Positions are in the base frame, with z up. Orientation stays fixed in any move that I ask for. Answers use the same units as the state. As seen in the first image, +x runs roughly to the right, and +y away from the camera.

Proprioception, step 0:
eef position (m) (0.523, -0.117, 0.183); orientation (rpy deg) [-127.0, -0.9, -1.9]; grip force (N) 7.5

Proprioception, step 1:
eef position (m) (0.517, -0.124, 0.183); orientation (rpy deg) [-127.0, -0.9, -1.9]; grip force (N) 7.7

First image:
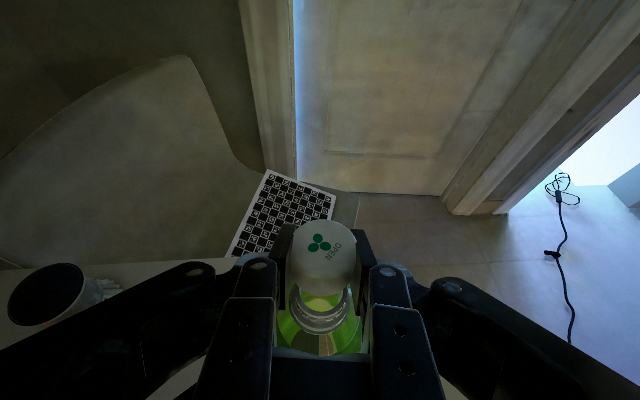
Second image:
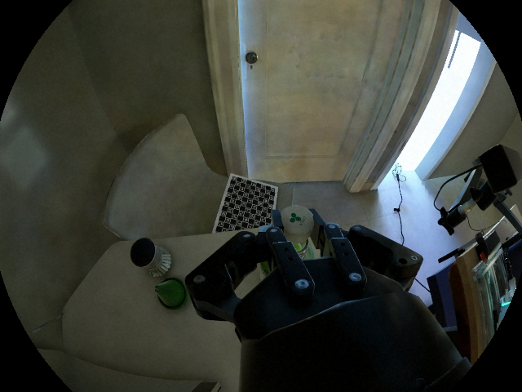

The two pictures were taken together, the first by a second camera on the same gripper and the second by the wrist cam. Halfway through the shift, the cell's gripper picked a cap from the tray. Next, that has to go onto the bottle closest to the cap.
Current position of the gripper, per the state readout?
(0.517, -0.124, 0.183)
